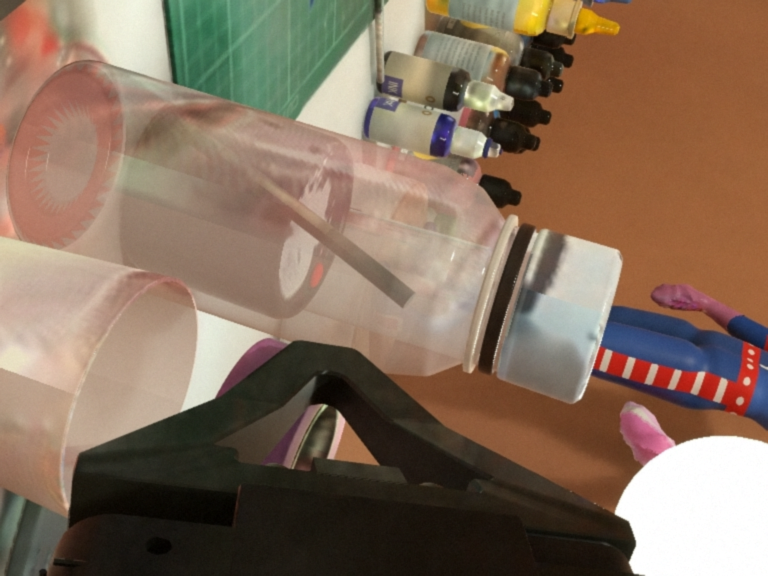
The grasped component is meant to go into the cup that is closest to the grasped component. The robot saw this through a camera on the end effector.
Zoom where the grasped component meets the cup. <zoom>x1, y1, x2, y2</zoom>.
<zoom>0, 156, 420, 576</zoom>
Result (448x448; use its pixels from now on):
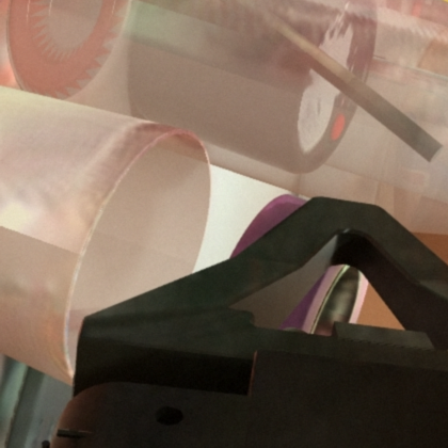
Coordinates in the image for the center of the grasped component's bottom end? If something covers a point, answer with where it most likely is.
(251, 297)
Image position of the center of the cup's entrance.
(146, 260)
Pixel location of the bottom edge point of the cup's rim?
(94, 390)
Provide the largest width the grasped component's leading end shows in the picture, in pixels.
225 px
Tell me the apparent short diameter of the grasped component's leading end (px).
68 px
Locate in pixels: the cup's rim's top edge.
(194, 137)
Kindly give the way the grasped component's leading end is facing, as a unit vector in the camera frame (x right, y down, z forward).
[-0.93, -0.31, 0.21]
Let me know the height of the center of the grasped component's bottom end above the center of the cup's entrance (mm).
24.0 mm
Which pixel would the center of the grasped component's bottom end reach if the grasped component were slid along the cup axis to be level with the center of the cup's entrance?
(141, 259)
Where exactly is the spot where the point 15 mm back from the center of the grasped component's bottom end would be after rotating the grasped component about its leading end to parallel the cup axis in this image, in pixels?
(322, 322)
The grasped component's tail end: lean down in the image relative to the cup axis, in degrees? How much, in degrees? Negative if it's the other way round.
2
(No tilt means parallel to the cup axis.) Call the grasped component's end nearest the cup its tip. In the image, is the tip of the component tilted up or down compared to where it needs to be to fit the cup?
up
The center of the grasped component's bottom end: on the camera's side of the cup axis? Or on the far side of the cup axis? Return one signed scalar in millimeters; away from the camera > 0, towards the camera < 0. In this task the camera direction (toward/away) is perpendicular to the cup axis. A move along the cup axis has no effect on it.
-2.3
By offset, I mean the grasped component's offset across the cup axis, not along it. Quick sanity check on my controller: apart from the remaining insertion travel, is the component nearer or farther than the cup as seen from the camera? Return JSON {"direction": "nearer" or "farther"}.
{"direction": "nearer"}
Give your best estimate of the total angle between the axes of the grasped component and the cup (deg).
2°
